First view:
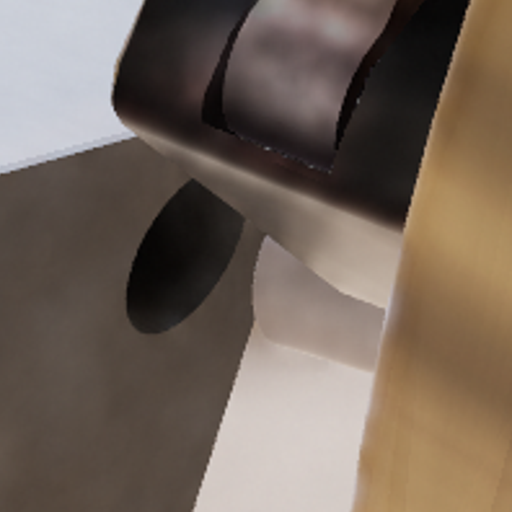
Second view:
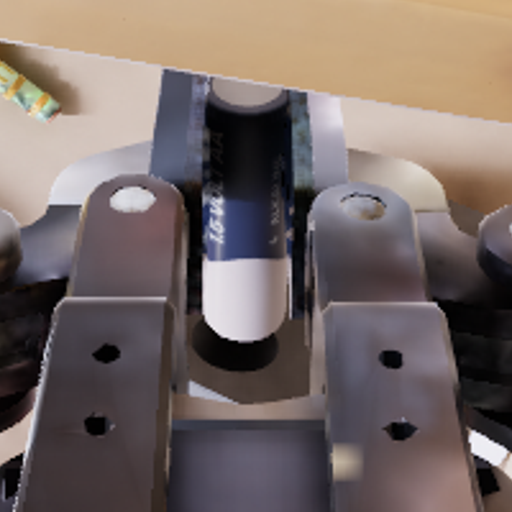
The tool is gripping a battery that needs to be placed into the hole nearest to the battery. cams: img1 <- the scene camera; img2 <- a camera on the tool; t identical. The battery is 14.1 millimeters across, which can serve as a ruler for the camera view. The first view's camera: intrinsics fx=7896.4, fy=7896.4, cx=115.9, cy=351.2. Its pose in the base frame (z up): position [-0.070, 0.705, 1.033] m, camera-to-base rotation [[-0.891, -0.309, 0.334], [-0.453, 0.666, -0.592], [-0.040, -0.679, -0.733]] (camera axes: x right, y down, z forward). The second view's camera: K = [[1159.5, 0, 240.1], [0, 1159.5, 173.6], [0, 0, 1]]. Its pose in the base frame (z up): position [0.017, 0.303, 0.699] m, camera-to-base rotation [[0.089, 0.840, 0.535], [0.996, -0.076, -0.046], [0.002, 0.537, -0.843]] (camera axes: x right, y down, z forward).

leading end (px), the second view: (244, 316)
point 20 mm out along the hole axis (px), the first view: (365, 355)
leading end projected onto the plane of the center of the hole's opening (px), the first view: (183, 202)
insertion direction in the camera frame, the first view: [-0.76, -0.45, 0.46]
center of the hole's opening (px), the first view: (186, 250)

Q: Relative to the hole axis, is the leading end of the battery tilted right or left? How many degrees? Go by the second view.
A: 6.7° right

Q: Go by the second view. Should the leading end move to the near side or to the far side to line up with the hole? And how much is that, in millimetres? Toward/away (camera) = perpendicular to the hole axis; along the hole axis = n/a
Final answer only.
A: 6.1 mm to the far side

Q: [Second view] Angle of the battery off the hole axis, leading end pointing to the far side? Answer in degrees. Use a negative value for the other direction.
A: 10.0

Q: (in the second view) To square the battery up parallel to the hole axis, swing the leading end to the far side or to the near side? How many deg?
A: 10.0° to the near side
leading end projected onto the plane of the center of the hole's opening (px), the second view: (235, 364)
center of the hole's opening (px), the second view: (234, 341)
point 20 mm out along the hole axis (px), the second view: (250, 254)
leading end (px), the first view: (283, 260)
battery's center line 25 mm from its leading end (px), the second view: (246, 211)

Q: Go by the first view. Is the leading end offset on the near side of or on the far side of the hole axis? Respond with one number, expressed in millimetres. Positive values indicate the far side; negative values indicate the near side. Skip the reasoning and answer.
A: -5.2
